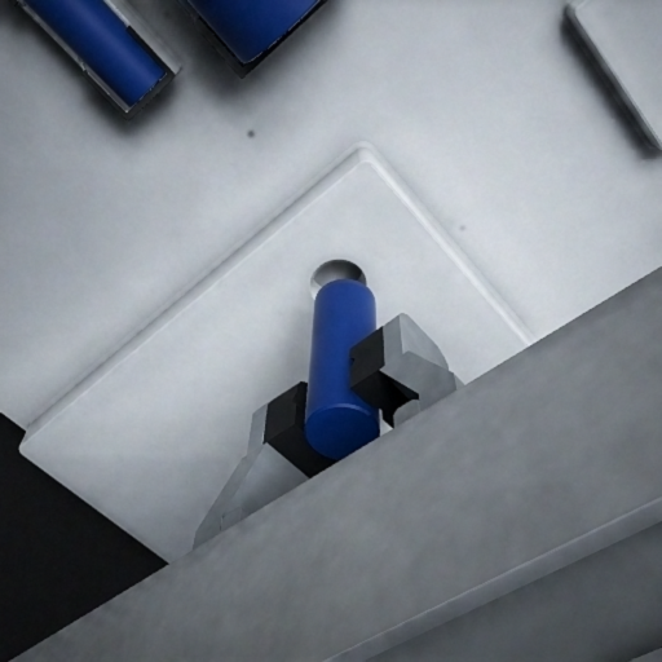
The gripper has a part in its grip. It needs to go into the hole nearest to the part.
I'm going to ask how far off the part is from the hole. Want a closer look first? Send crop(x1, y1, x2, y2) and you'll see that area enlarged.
crop(180, 210, 480, 510)
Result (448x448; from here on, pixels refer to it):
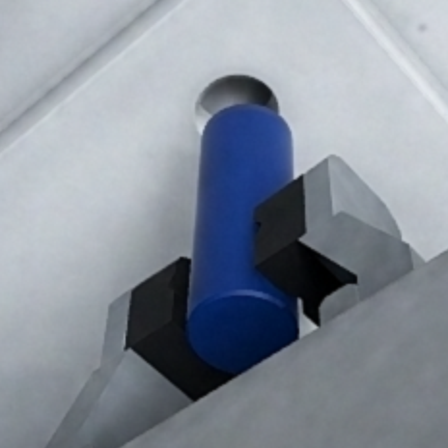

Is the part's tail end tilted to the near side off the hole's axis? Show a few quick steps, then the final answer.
Leading end at [247, 141]
30 mm back along its center line: [244, 247]
If it were straight, that would be at [257, 229]
The difference has a component of 18.0 px to the far side
At about 5.45 px/mm, that's 18.0 / 5.45 = 3.3 mm
Its tail end leans asin(3.3 / 30) = 6° that way, so its leading end points to the near side
=> No

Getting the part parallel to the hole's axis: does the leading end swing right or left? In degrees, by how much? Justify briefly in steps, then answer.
Leading end at [247, 141]
30 mm back along its center line: [244, 247]
If it were straight, that would be at [257, 229]
The difference has a component of 15.0 px left
At about 6.42 px/mm, that's 15.0 / 6.42 = 2.3 mm
Its tail end leans asin(2.3 / 30) = 4° that way, so its leading end points right
=> Left, 4 degrees

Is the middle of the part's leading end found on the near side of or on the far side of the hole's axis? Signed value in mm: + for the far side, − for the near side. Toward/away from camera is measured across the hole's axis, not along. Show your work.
Leading end at [247, 141], hole at [236, 113]
Gap along the axis ≈ 27.4 mm
Pushed straight in, it lands at [239, 77]
Its miss has a component of 35.5 px to the near side
Scale that way ≈ 4.56 px/mm
Offset = 35.5 / 4.56 = 7.8 mm
=> -7.8
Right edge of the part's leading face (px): [292, 137]
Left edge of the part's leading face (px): [201, 144]
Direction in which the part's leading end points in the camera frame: [0.03, -0.59, 0.81]
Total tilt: 8 degrees
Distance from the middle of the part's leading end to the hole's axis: 7.9 mm
